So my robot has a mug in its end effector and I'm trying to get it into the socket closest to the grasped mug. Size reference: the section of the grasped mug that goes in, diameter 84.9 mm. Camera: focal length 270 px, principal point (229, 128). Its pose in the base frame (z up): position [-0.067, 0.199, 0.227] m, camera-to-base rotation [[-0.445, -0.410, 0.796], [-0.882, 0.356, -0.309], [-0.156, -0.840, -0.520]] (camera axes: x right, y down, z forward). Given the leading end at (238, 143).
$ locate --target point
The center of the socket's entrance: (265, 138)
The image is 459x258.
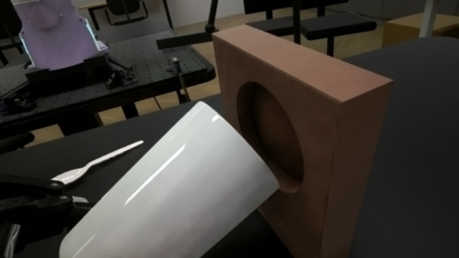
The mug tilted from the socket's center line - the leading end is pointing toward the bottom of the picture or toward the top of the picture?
Up
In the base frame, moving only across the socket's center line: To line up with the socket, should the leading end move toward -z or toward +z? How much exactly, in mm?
+z, 1 mm
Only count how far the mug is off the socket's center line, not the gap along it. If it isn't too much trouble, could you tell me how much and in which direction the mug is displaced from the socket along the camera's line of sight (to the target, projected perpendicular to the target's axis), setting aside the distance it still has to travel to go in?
7 mm away from the camera
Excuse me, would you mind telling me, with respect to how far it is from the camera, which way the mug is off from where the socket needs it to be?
Too far from the camera
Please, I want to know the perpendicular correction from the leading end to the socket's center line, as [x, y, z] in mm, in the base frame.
[-8.1, 0.0, 1.5]
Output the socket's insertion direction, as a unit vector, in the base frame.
[0.00, -1.00, 0.00]
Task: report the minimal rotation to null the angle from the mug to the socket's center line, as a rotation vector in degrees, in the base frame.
[23, 0, -3]
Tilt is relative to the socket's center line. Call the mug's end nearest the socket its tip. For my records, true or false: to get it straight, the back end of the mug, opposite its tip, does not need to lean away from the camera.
True
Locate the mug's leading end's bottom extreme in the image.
(278, 186)
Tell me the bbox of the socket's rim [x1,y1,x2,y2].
[236, 81, 304, 192]
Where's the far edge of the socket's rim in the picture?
(246, 145)
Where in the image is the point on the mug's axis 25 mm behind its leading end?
(213, 167)
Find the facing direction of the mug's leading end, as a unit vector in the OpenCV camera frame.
[0.73, -0.67, 0.13]
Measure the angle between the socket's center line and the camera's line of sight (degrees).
66 deg
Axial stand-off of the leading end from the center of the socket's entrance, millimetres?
18 mm
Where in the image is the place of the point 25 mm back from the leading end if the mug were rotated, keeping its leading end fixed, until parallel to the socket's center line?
(207, 157)
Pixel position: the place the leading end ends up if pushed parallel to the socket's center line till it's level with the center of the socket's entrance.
(259, 135)
